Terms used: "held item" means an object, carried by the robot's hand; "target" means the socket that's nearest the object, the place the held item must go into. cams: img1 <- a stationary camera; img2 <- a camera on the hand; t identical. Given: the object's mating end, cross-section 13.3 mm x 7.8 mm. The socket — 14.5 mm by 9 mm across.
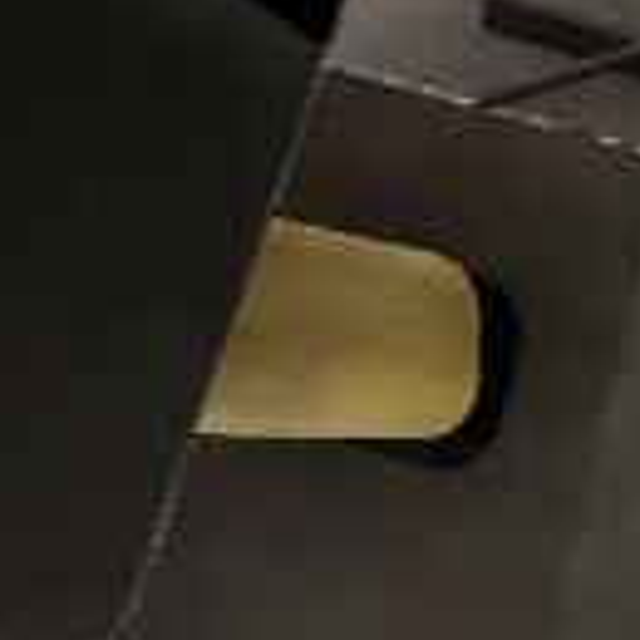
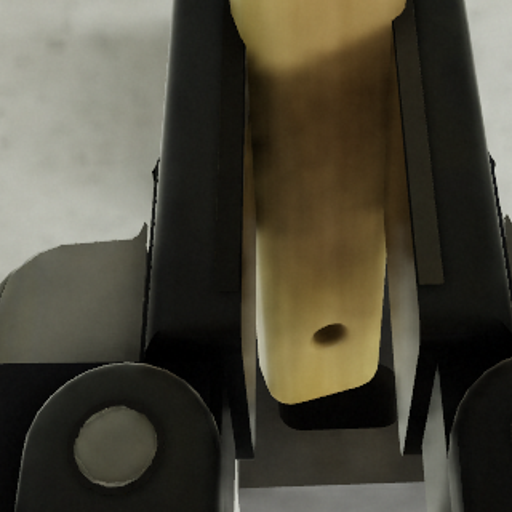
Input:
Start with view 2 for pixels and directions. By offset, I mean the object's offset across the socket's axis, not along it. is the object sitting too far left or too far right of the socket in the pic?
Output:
too far left

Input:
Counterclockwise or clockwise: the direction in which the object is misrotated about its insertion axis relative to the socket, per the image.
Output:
counterclockwise

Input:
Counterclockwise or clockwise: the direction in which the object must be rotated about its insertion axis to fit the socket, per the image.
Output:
clockwise

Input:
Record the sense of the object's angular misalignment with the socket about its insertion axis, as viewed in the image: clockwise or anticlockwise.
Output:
anticlockwise
